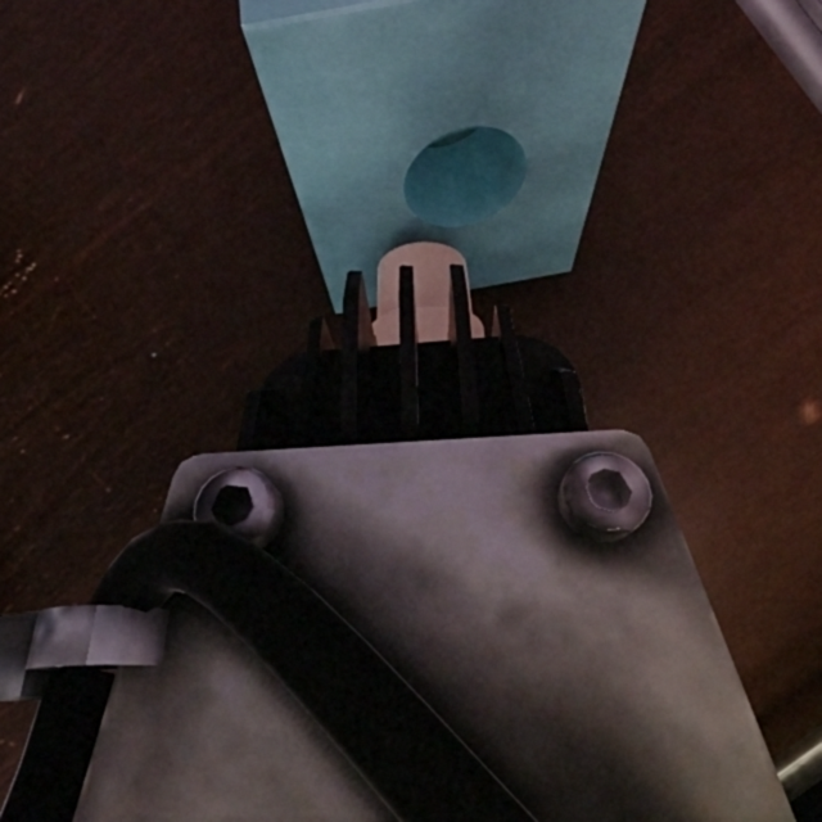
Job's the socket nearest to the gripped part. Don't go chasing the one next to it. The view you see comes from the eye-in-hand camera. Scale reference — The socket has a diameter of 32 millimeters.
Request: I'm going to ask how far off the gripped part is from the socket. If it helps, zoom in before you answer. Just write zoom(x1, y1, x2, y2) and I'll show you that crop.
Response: zoom(260, 80, 590, 410)
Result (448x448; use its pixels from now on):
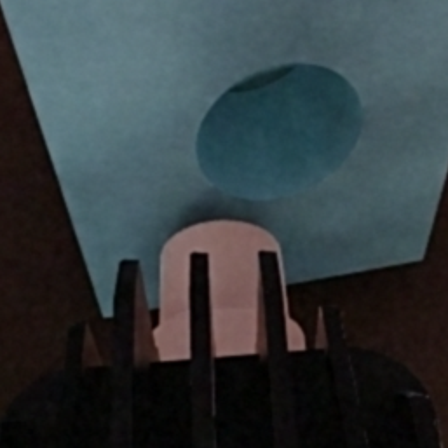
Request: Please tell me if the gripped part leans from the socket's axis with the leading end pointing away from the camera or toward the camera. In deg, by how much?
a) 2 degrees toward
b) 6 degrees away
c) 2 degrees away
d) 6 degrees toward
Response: d
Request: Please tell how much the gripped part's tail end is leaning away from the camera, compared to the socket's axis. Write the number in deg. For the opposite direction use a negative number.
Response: 6
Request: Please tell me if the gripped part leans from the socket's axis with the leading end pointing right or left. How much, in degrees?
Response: Right, 9 degrees
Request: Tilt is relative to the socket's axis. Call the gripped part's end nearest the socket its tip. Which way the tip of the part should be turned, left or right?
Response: It should be turned to the left.
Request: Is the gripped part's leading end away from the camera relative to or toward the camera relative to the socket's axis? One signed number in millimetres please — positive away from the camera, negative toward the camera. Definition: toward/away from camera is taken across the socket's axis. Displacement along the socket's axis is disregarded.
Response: 16.5
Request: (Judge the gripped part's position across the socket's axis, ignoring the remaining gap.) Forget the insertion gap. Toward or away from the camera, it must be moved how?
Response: Toward the camera
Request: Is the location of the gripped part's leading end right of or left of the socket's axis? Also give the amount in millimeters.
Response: Left, 16.6 mm
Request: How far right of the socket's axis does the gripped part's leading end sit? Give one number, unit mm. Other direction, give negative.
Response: -16.6
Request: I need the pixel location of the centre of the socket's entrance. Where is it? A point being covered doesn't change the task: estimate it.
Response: (279, 138)
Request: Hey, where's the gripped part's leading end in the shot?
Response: (220, 252)
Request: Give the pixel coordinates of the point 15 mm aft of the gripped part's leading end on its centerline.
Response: (223, 318)
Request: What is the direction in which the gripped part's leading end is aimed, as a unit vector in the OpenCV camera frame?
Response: [-0.04, -0.95, 0.31]
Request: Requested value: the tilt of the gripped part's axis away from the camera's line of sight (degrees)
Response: 58 degrees
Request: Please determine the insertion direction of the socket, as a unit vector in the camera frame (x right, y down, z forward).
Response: [-0.17, -0.89, 0.43]
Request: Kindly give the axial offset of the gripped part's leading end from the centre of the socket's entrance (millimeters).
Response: 8.9 mm
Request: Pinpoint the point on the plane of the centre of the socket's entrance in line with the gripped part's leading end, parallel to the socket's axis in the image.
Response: (213, 219)
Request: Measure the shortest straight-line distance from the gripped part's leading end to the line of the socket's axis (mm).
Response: 23.4 mm
